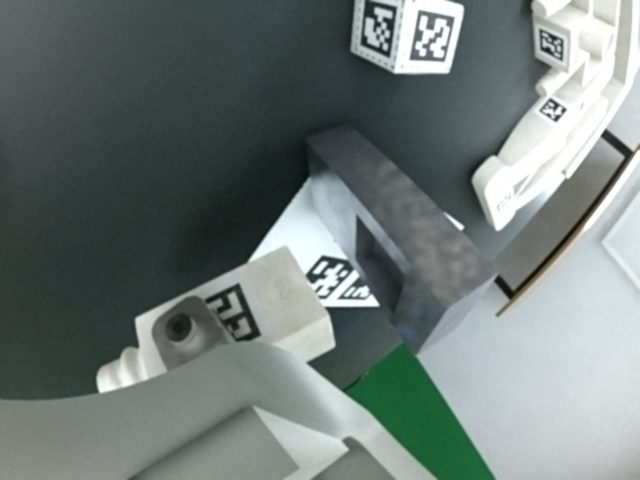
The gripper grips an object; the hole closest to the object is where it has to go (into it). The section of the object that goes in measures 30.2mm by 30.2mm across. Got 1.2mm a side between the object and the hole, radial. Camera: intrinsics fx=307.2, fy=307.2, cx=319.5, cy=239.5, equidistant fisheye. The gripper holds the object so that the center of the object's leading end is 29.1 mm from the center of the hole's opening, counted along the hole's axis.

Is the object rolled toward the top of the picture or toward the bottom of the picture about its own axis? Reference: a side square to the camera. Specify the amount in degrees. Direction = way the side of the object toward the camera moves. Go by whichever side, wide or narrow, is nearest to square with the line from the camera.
26° up
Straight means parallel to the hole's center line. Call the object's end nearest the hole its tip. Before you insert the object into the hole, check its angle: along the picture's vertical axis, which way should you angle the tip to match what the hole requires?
Down
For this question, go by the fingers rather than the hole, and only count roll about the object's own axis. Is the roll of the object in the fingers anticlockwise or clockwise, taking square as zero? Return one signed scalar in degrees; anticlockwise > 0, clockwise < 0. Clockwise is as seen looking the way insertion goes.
-2
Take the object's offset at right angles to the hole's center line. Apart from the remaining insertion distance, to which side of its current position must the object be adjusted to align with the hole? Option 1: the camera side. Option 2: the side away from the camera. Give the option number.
2
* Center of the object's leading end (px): x=312, y=298
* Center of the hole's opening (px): x=376, y=266
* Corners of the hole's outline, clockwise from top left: x=355, y=212, x=406, y=276, x=393, y=315, x=355, y=259
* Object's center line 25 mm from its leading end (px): x=247, y=330
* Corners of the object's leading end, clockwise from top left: x=286, y=243, x=330, y=316, x=336, y=346, x=300, y=285
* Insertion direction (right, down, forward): [0.89, -0.40, 0.21]
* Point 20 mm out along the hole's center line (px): x=331, y=289
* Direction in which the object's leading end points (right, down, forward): [0.88, -0.43, 0.21]
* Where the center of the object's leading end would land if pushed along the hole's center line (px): x=383, y=263
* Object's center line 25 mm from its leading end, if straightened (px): x=246, y=328
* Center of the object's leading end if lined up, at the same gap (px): x=310, y=299
